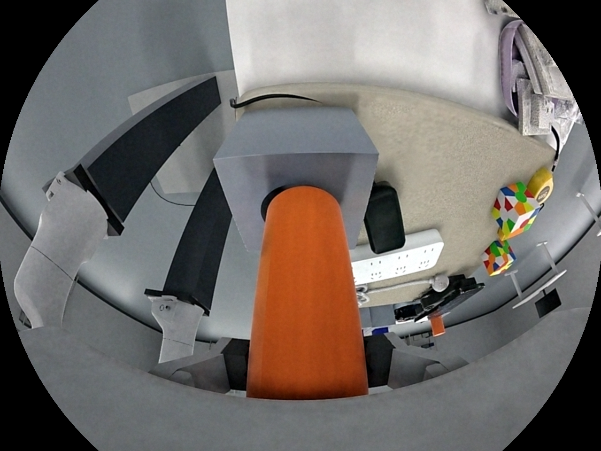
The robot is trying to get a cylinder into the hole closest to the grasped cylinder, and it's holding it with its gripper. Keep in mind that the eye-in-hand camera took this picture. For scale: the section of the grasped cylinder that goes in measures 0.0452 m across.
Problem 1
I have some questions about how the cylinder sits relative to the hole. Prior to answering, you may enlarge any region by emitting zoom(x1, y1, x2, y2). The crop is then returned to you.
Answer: zoom(110, 70, 470, 430)
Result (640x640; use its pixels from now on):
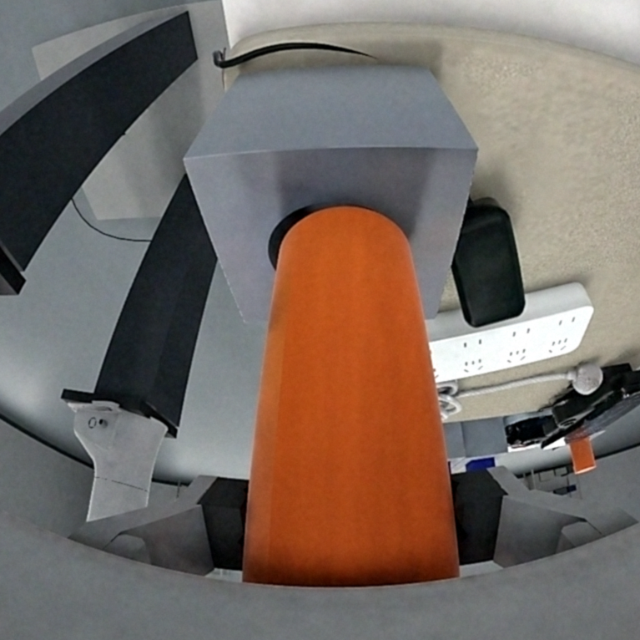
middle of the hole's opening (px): (335, 254)
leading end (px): (345, 259)
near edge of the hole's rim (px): (333, 200)
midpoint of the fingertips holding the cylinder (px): (352, 502)
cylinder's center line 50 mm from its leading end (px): (347, 391)
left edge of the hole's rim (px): (268, 255)
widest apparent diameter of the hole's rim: 133 px
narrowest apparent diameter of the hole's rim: 94 px
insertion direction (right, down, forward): [-0.01, -0.76, 0.66]
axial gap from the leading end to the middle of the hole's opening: 6.7 mm
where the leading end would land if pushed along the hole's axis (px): (344, 245)
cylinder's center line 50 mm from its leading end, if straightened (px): (348, 396)
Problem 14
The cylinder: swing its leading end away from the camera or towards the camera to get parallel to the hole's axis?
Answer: towards
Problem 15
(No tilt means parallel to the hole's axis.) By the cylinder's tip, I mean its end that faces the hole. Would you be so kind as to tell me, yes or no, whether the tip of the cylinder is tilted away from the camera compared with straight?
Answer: Yes
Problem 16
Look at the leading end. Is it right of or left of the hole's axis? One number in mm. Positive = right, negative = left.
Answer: 3.5
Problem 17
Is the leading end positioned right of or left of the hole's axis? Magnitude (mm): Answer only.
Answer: right, 3.5 mm
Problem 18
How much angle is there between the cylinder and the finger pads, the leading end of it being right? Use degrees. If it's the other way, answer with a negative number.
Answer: 0.3
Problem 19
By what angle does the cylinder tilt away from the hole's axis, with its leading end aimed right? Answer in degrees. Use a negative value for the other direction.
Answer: 0.1
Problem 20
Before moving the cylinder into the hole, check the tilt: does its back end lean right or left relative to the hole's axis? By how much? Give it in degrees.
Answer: left, 0.1°
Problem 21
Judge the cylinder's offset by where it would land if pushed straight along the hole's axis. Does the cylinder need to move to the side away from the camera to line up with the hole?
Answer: Yes
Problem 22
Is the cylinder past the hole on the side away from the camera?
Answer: No
